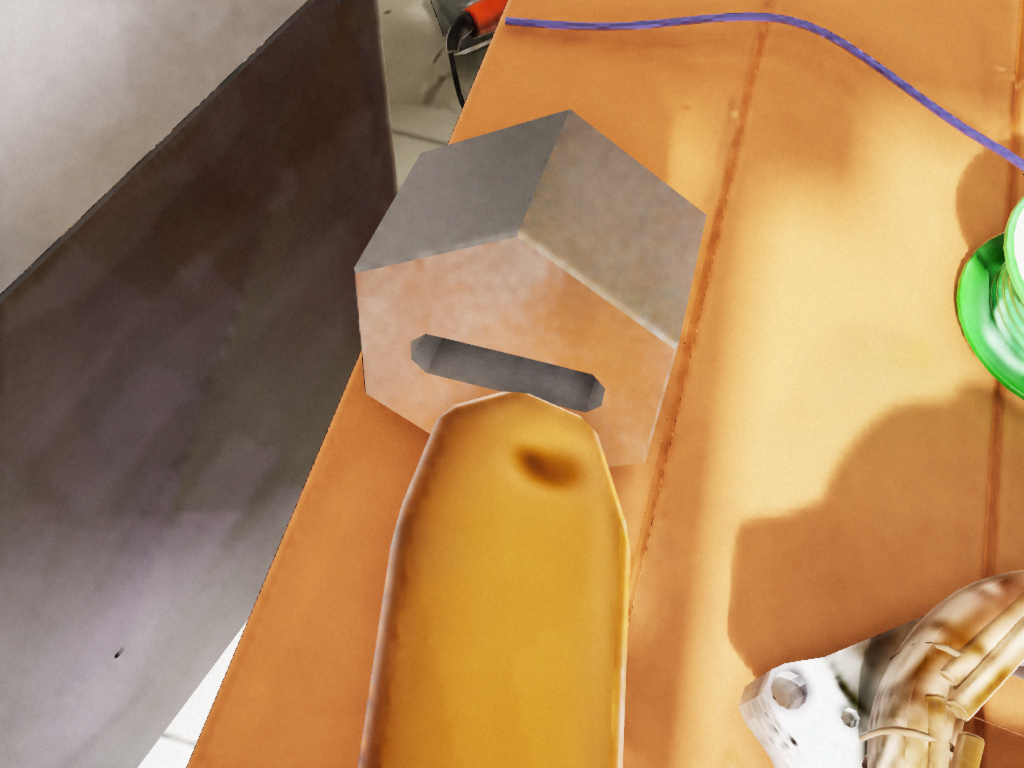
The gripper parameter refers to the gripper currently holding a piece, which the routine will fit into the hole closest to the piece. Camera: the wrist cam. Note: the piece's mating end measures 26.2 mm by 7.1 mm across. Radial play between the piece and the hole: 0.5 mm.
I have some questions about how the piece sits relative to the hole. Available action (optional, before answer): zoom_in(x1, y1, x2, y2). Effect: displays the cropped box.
zoom_in(130, 138, 760, 768)
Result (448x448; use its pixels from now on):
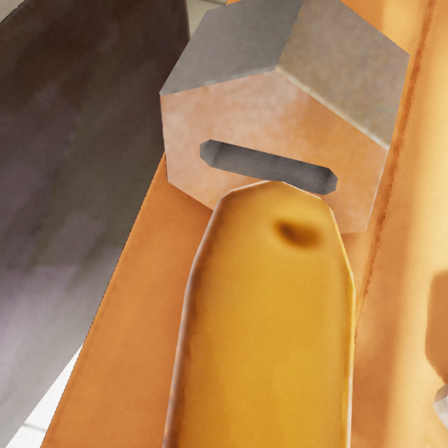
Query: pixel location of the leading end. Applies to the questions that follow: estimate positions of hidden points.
(286, 188)
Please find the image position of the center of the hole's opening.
(267, 167)
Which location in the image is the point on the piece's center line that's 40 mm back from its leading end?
(258, 404)
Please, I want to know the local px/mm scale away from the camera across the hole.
3.4
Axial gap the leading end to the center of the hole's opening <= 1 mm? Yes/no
no
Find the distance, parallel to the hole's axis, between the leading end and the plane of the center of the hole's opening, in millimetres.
7 mm
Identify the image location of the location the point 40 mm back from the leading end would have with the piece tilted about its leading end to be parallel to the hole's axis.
(216, 395)
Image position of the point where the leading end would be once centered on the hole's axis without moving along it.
(257, 192)
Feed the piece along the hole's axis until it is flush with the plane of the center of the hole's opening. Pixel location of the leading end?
(295, 162)
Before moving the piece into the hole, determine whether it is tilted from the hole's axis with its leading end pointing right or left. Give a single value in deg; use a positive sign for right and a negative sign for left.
-9
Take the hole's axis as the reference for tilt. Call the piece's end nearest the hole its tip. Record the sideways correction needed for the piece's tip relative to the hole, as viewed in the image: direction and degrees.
Right, 9°
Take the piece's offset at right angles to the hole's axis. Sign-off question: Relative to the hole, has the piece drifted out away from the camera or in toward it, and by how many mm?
In toward the camera, 4 mm
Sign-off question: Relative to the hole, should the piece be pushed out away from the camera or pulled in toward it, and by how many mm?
Out away from the camera, 4 mm
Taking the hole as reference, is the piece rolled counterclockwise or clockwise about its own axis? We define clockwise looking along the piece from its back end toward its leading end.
clockwise
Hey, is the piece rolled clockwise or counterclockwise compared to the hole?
clockwise
